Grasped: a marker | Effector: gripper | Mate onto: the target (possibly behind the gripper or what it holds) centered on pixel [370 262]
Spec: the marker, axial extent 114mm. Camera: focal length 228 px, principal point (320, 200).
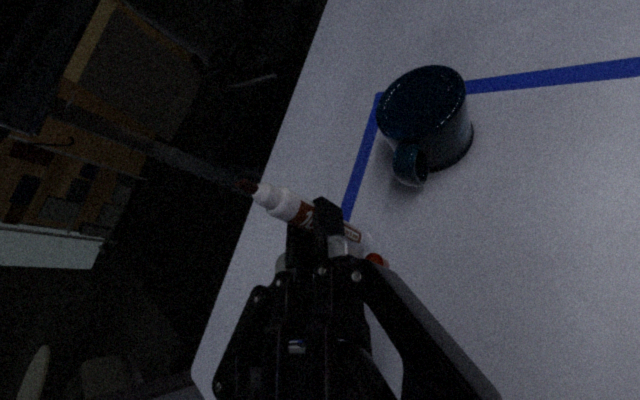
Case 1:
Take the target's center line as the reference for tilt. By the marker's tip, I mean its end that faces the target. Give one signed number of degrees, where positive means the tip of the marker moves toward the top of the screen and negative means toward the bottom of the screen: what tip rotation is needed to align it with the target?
4

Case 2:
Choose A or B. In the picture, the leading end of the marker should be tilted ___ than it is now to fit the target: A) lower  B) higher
B

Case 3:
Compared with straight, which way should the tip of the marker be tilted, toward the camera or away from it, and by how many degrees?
Away from the camera, 7°

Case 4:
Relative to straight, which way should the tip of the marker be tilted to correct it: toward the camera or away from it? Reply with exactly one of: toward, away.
away

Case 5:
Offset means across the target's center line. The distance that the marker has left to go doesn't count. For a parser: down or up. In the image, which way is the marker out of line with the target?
up

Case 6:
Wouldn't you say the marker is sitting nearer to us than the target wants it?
Yes

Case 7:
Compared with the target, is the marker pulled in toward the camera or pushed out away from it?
Pulled in

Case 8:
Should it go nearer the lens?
No
